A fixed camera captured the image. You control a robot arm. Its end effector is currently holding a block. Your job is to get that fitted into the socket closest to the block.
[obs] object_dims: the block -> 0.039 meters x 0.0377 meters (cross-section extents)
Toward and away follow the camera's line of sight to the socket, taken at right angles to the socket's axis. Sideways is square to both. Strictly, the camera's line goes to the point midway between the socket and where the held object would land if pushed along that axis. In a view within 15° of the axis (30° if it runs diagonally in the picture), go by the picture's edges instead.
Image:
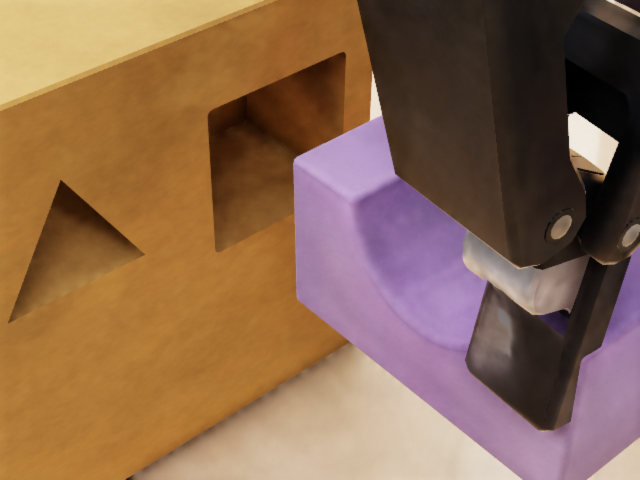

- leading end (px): (358, 196)
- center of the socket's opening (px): (279, 153)
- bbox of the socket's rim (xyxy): [207, 50, 346, 254]
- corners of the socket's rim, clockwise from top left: (207, 111), (346, 50), (341, 188), (215, 254)
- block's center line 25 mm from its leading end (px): (439, 252)
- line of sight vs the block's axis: 54.1 deg
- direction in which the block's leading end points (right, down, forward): [-0.65, -0.48, 0.59]
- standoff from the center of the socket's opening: 25.7 mm
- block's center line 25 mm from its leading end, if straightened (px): (438, 255)
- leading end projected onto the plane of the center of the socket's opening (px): (285, 142)
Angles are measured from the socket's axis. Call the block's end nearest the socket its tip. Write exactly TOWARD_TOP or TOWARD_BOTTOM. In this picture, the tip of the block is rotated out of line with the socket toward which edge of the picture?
TOWARD_BOTTOM
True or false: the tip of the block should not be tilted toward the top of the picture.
False
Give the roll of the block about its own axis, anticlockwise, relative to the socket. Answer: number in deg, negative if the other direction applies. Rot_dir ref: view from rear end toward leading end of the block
-0.1
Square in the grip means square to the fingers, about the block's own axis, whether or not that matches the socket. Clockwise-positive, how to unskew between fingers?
+10.9°
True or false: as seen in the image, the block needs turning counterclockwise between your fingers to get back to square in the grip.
False
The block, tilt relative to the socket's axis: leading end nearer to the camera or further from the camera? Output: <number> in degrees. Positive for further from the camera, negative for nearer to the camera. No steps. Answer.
1.4
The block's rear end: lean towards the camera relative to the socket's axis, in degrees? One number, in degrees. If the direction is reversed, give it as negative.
1.4
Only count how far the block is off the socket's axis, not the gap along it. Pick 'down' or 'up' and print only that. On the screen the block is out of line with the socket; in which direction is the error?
up
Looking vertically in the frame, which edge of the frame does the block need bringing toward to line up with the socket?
The bottom edge
